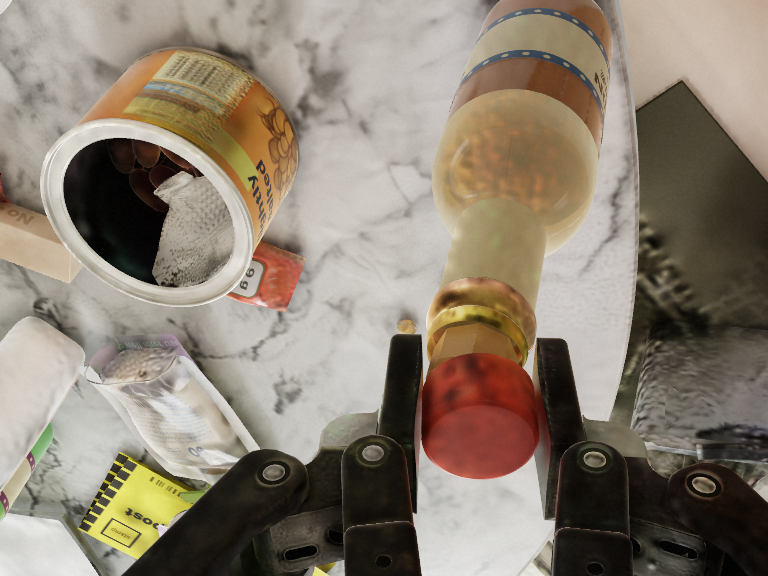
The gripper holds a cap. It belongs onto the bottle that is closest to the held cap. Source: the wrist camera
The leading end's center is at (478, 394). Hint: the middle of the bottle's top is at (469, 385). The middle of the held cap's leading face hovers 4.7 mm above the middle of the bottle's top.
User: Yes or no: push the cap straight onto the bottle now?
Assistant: No. Swing the cap's back end 11° left and 3° to the far side, pivoting on its leading end. Move the cap 2.3 mm left and 3.0 mm to the far side. Then push it straight on.
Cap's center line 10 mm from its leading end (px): (480, 428)
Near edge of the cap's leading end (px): (487, 352)
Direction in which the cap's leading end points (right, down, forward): [0.03, -0.62, 0.78]
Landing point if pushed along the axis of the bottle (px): (481, 379)
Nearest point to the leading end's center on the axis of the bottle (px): (465, 401)
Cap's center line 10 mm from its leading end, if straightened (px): (470, 429)
